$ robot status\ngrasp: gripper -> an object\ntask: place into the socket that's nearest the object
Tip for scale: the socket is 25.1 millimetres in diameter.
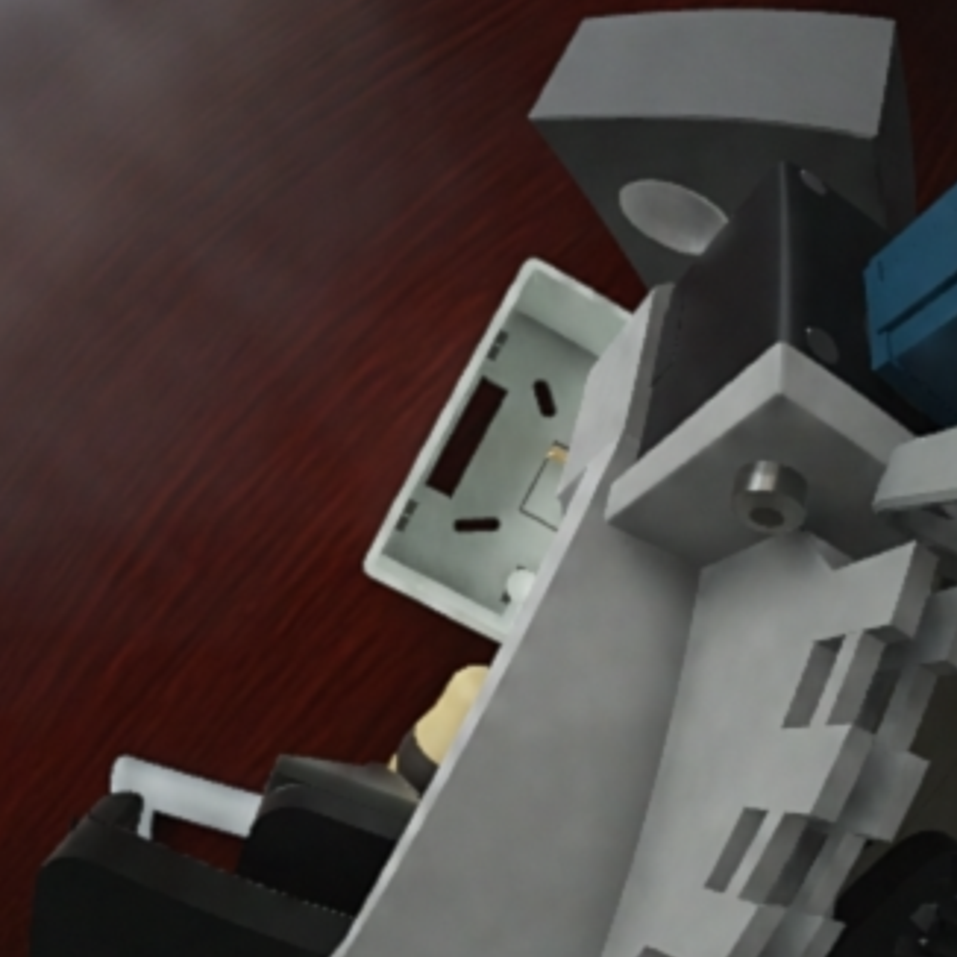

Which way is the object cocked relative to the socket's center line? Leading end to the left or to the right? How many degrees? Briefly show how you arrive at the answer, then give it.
Leading end at [497, 677]
10 mm back along its center line: [477, 714]
If it were straight, that would be at [477, 718]
The difference has a component of 1.2 px to the left
At about 4.64 px/mm, that's 1.2 / 4.64 = 0.3 mm
Its back end leans asin(0.3 / 10) = 2° that way, so its leading end points to the right
=> 2° right
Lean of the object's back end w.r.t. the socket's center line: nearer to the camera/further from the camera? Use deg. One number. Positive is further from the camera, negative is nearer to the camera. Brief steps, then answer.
If it were straight, the object would be seen about 100° from end-on
It's seen about 114° from end-on
Its back end leans 114 - 100 = 14° further from the camera, so its leading end points nearer to the camera
=> +14
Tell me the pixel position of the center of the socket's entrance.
[675, 219]
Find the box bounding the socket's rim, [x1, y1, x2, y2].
[624, 183, 727, 251]
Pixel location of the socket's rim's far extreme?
[666, 244]
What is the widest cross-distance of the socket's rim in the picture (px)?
111
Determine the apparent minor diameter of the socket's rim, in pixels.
56
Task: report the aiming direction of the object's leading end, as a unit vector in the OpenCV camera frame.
[0.38, -0.84, -0.39]
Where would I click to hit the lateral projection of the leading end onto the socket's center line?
[474, 665]
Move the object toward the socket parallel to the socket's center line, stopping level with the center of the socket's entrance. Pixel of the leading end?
[698, 228]
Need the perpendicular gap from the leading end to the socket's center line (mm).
5.5
